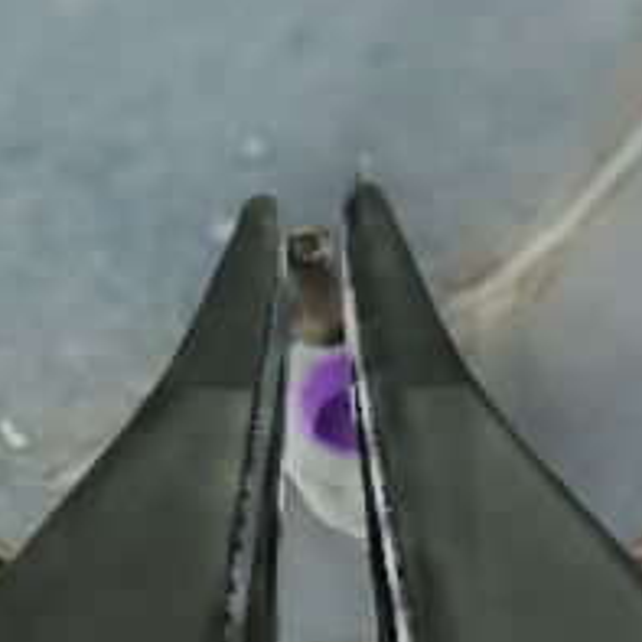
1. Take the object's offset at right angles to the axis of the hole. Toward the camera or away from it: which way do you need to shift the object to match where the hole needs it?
Toward
